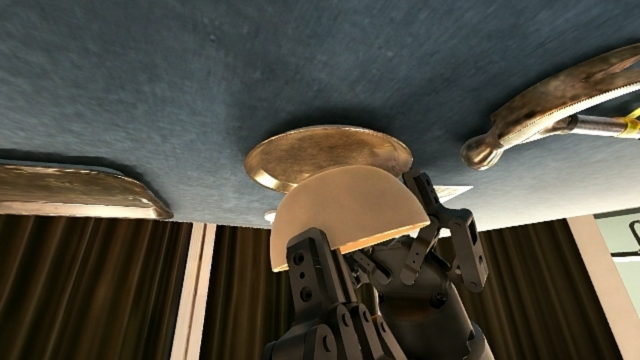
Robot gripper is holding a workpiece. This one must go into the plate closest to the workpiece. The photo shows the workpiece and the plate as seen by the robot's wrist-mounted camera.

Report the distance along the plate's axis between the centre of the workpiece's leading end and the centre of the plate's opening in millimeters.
9 mm
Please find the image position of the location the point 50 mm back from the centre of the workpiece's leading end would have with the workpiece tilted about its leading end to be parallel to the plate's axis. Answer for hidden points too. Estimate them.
(331, 241)
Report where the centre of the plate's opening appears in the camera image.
(328, 172)
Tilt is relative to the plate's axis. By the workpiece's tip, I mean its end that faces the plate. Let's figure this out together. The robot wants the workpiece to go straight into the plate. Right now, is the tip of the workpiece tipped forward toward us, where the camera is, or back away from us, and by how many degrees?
Forward toward us, 2 degrees.
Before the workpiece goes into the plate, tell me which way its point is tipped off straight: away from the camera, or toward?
Toward
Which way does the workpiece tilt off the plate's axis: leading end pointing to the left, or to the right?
left
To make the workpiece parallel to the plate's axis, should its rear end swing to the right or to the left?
left
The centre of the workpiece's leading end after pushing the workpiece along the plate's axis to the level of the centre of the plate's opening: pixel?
(328, 168)
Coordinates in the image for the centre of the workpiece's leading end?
(329, 178)
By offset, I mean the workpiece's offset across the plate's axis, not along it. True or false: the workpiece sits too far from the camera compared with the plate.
False
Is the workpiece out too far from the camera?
No
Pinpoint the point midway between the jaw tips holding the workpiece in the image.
(313, 249)
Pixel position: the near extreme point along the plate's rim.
(326, 129)
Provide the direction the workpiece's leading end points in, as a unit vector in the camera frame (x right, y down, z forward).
[-0.28, -0.90, 0.33]
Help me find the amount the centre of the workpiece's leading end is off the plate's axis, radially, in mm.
9 mm
